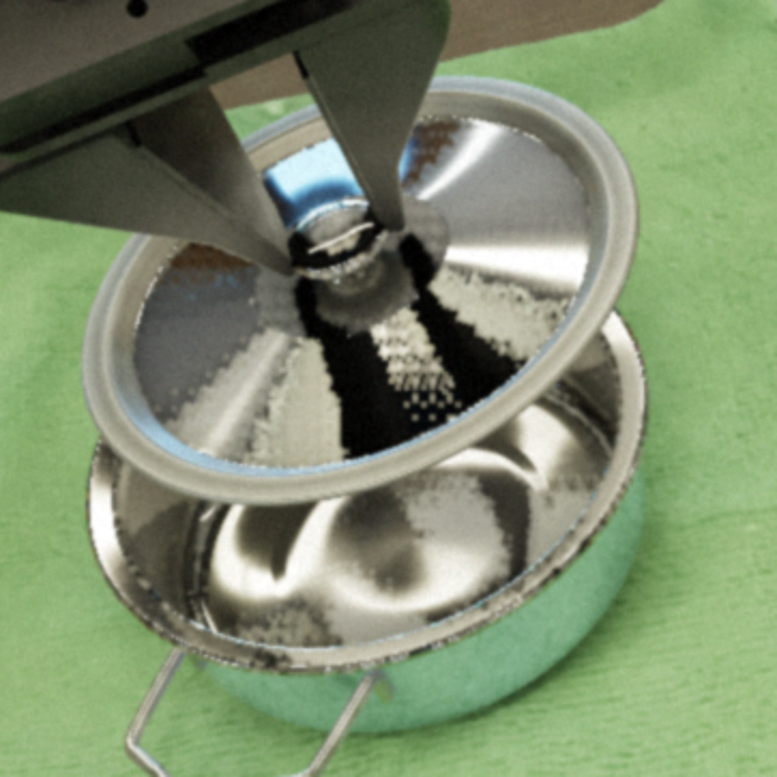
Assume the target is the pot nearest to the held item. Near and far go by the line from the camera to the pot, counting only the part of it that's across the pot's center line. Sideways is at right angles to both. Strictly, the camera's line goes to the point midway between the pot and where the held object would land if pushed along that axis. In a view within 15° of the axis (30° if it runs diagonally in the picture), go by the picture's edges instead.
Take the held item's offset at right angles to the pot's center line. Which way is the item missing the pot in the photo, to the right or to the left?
It's missing it to the right.
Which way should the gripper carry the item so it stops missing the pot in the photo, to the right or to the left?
It should carry it to the left.
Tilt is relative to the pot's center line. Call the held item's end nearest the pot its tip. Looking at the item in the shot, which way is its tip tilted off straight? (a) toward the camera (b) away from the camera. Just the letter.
a
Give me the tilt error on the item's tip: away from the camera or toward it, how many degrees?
Toward the camera, 2°
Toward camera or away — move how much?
11.1 mm toward the camera.
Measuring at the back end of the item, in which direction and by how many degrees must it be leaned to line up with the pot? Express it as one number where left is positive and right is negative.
-5°
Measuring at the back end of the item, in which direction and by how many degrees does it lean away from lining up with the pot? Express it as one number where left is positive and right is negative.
+5°
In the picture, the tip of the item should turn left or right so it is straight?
left
